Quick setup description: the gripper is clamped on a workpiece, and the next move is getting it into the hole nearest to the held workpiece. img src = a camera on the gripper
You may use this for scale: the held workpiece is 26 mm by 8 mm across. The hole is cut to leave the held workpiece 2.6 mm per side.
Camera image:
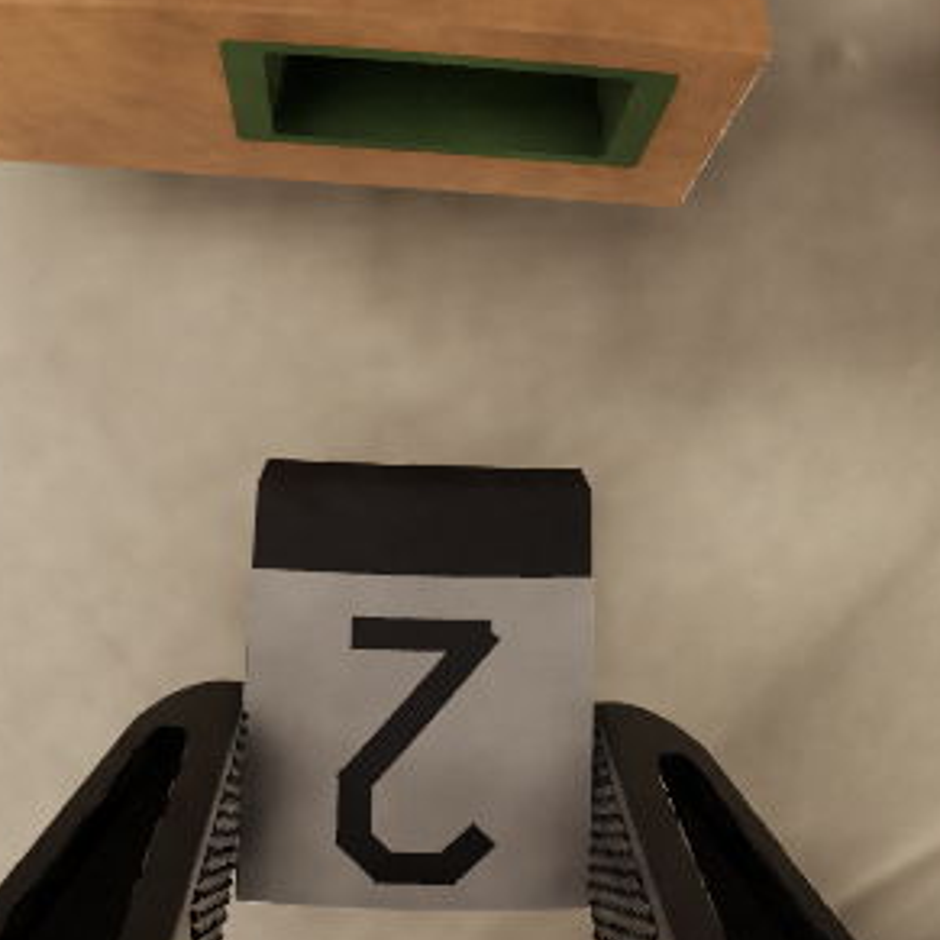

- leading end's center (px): [423, 472]
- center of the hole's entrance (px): [445, 107]
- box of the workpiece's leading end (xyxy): [260, 454, 589, 484]
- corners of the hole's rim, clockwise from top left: [262, 52], [636, 80], [603, 157], [273, 134]
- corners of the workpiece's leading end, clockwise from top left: [260, 454], [589, 464], [572, 484], [271, 475]
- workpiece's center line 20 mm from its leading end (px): [417, 718]
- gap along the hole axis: 30 mm
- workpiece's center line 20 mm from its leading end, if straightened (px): [411, 717]
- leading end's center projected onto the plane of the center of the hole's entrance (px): [439, 146]
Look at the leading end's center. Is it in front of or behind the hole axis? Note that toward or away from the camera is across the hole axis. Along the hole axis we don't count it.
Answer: behind
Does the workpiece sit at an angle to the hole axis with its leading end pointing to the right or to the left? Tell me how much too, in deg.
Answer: left, 1°
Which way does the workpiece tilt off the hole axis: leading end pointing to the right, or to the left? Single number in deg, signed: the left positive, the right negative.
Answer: 1
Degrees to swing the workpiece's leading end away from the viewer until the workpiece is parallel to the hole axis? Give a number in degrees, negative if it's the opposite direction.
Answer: 0
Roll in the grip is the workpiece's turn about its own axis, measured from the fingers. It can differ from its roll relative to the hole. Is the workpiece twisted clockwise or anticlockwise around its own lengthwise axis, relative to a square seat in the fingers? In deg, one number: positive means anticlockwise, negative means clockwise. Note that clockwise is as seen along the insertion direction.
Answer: 1
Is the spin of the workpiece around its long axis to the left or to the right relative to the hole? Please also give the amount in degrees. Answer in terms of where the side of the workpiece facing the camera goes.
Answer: left, 1°
